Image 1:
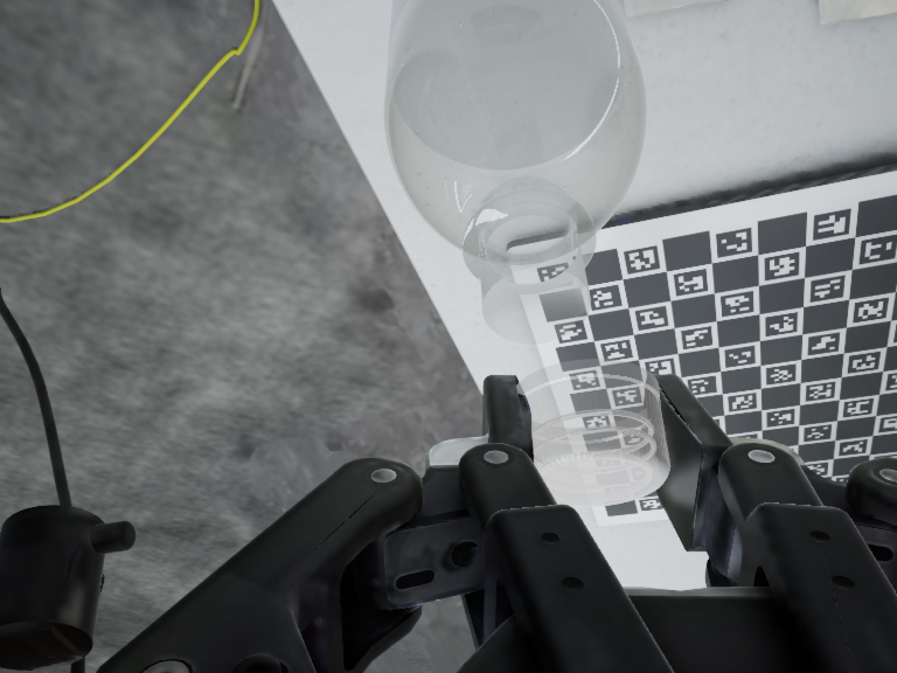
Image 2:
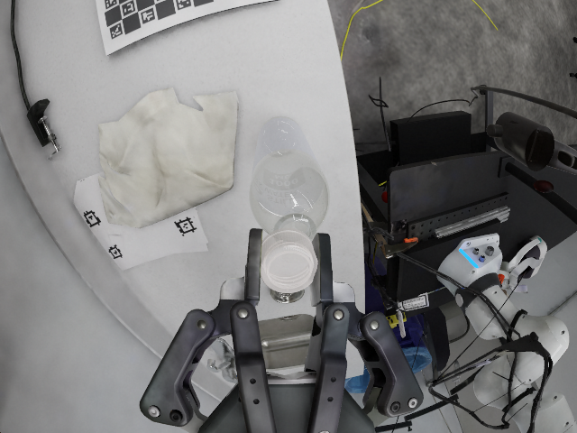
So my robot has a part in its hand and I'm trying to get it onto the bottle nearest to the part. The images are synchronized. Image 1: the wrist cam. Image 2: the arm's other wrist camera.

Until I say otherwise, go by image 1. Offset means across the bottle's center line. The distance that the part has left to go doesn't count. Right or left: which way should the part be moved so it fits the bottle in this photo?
left
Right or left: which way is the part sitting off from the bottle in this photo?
right
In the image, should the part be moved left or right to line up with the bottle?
Left
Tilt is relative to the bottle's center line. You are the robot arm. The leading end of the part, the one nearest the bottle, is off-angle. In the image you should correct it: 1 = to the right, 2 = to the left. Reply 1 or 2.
2
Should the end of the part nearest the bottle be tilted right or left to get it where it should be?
left
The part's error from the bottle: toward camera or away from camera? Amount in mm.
Away from camera, 12.8 mm.
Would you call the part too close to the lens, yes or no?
No
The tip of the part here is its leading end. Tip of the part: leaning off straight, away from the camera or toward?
Toward
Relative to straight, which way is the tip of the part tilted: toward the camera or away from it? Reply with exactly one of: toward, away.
toward
